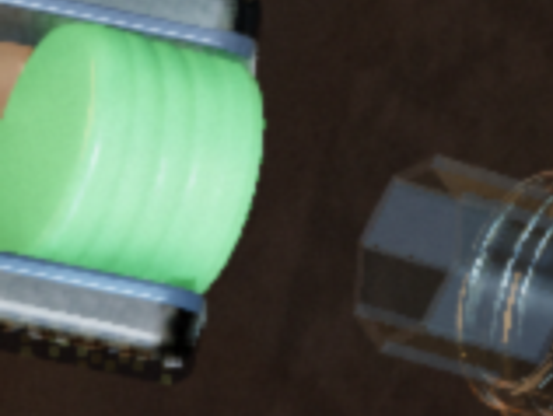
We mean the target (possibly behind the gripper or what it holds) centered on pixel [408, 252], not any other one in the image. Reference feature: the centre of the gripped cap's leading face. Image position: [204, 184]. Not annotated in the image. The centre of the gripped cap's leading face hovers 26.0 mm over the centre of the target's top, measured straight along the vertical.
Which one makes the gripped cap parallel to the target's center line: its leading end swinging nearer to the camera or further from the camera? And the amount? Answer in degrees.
Further, 6°
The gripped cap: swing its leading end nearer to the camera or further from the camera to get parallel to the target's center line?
Further
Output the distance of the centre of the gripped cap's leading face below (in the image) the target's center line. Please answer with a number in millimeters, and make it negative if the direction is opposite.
-1
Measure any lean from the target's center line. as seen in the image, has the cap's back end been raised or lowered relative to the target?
it's been lowered.
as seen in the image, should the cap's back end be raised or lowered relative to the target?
it should be raised.
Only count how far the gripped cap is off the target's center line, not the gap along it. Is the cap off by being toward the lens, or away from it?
Toward the lens, 3 mm.
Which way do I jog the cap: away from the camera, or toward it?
away
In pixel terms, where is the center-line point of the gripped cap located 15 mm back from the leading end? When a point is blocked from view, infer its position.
[64, 146]
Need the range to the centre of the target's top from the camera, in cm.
53.9 cm
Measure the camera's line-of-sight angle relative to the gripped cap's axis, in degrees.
67°
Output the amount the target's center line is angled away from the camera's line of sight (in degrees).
60°
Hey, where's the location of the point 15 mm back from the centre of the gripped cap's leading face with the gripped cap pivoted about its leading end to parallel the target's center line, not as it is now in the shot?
[71, 144]
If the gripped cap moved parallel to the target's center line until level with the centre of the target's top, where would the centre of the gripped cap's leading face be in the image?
[426, 250]
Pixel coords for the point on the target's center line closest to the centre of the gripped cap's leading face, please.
[187, 186]
